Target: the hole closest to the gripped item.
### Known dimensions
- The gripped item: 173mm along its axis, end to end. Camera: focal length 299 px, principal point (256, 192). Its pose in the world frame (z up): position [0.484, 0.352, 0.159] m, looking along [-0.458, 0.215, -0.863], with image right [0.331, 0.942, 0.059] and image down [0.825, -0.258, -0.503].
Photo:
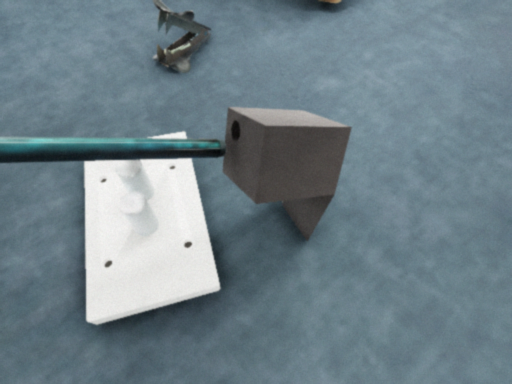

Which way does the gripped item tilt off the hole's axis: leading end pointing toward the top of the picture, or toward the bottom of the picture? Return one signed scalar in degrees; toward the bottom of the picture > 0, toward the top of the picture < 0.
1

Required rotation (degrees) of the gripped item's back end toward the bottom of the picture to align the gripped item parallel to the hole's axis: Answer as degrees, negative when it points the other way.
1

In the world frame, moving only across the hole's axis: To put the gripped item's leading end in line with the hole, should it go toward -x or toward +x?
-x

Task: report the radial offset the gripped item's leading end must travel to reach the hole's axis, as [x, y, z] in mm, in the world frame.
[-1.9, 2.3, 7.1]

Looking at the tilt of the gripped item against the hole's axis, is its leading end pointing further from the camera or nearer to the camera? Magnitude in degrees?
Further, 1°

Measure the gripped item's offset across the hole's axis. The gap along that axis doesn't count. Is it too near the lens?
No

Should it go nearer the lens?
Yes

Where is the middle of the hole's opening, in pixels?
(235, 131)

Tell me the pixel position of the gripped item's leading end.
(224, 148)

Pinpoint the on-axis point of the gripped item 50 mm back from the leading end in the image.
(73, 149)

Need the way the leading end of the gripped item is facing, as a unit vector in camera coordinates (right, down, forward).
[0.87, -0.08, 0.49]

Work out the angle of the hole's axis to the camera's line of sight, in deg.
65°

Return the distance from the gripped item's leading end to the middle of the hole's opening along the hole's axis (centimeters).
0.3 cm

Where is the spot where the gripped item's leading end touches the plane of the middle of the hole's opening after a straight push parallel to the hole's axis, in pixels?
(231, 148)

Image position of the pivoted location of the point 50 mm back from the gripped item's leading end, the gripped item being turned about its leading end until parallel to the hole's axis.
(74, 151)

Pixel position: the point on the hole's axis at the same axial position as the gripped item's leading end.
(228, 131)
